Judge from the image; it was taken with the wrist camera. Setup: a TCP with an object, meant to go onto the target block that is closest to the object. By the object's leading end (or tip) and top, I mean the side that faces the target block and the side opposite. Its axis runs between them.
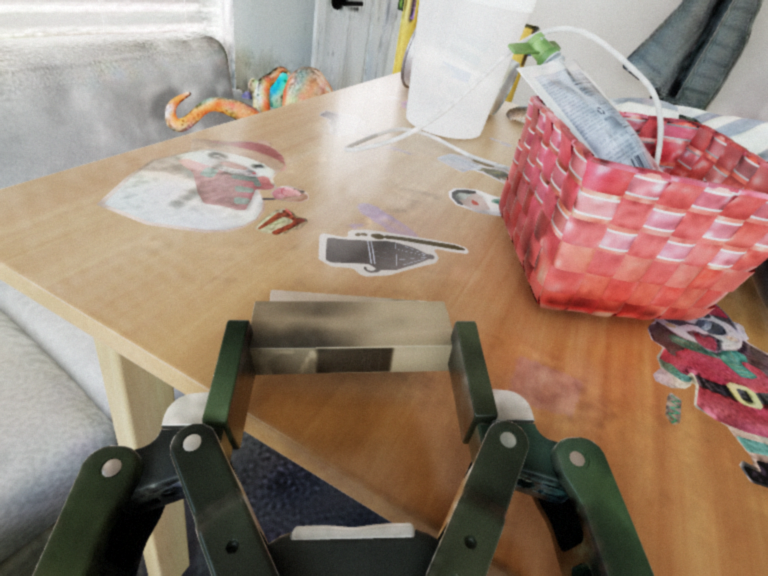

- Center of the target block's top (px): (352, 312)
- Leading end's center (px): (352, 349)
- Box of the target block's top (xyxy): [264, 288, 437, 337]
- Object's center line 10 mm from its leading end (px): (353, 331)
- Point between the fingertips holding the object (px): (354, 318)
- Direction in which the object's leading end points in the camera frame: [-0.09, 0.76, 0.64]
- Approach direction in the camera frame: [-0.18, 0.77, 0.61]
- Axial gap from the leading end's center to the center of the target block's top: 6.2 mm
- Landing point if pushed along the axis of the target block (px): (350, 359)
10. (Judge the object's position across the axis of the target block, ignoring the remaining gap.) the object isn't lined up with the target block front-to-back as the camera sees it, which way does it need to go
back, away from the camera
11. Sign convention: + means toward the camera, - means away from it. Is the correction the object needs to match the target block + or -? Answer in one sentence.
The correction is -.
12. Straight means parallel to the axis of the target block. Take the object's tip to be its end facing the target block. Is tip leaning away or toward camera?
away
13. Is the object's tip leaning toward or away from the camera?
It's leaning away from the camera.
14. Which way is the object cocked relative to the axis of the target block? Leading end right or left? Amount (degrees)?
Right, 5 degrees
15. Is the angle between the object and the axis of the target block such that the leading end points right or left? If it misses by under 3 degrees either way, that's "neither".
Right
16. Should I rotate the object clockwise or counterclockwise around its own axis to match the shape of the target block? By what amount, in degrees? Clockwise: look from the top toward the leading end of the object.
Clockwise, 1 degree
